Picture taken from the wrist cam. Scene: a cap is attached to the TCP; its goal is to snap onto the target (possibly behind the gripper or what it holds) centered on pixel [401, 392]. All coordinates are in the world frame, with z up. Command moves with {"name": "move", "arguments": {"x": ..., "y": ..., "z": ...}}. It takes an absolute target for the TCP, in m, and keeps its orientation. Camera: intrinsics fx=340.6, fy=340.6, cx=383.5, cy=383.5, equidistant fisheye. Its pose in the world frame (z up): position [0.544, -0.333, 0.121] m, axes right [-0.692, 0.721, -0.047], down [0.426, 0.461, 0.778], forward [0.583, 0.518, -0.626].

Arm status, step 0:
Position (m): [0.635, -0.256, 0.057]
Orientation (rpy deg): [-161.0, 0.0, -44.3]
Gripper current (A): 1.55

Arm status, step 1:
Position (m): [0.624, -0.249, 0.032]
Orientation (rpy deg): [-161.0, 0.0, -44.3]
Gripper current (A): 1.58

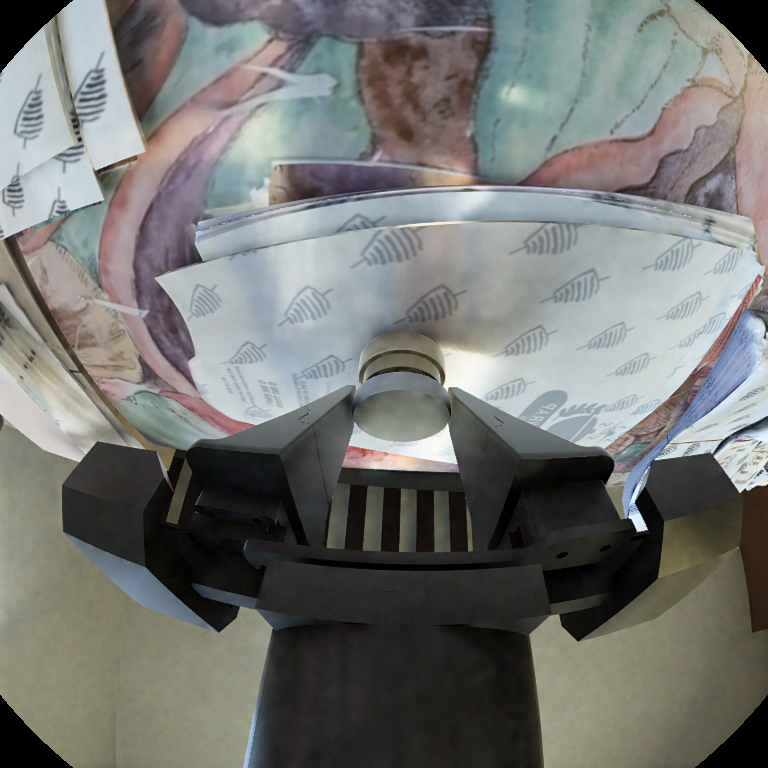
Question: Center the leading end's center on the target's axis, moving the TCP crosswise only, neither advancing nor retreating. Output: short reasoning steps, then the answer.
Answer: Now at [0.624, -0.249, 0.032]
Move by [0.002, 0.002, 0.000]
x: 0.624 + 0.002 = 0.626
y: -0.249 + 0.002 = -0.247
z: 0.032 + 0.000 = 0.032
=> {"name": "move", "arguments": {"x": 0.626, "y": -0.247, "z": 0.032}}
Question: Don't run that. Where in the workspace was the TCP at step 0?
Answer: [0.635, -0.256, 0.057]
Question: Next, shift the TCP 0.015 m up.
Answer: {"name": "move", "arguments": {"x": 0.624, "y": -0.249, "z": 0.047}}
